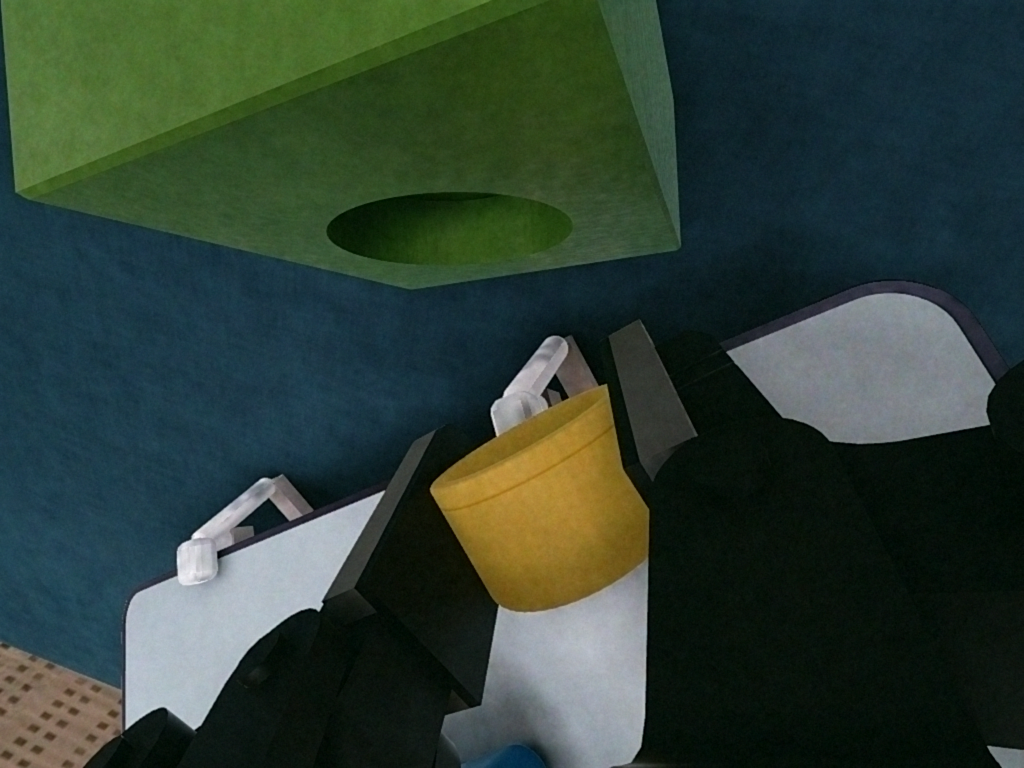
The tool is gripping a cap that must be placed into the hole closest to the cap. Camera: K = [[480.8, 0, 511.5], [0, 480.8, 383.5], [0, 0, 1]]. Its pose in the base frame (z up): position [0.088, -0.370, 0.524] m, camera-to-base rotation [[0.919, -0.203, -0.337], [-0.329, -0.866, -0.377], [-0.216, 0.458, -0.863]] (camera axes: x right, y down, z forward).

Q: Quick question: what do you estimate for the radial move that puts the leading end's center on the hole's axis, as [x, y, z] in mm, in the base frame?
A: [-7.6, 2.6, 2.6]
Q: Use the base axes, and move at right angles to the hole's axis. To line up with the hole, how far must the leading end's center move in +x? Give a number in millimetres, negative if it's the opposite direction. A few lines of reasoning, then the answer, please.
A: Move right ≈ -8.4 mm, along [0.91, -0.29, -0.28]
Move away from the camera ≈ -0.3 mm, along [-0.37, -0.35, -0.86]
x: -8.4 × 0.91 + -0.3 × -0.37 = -7.5 mm
=> -7.5
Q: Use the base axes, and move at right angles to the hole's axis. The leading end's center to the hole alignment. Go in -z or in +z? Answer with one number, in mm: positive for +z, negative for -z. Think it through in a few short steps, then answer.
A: Move right ≈ -8.4 mm, along [0.91, -0.29, -0.28]
Move away from the camera ≈ -0.3 mm, along [-0.37, -0.35, -0.86]
z: -8.4 × -0.28 + -0.3 × -0.86 = 2.6 mm
=> +2.6
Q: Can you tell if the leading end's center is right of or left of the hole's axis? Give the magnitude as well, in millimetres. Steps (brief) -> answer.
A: Leading end at (524, 432), hole at (453, 237)
Gap along the axis ≈ 28.3 mm
Pushed straight in, it lands at (512, 235)
Its miss has a component of 59.4 px right
Scale that way ≈ 7.04 px/mm
Offset = 59.4 / 7.04 = 8.4 mm
=> right, 8.4 mm
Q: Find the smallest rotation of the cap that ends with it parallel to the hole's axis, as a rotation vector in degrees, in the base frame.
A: [-9, -9, -22]
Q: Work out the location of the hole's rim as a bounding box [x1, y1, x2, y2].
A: [326, 192, 572, 265]
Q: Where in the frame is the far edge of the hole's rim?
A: (461, 264)
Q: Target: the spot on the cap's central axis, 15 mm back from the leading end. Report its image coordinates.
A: (574, 523)
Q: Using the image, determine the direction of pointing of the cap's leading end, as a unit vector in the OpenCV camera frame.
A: [-0.48, -0.88, -0.02]
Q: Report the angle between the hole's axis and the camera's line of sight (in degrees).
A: 74 deg
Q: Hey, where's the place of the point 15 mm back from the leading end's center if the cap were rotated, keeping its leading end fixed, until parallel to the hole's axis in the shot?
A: (530, 536)
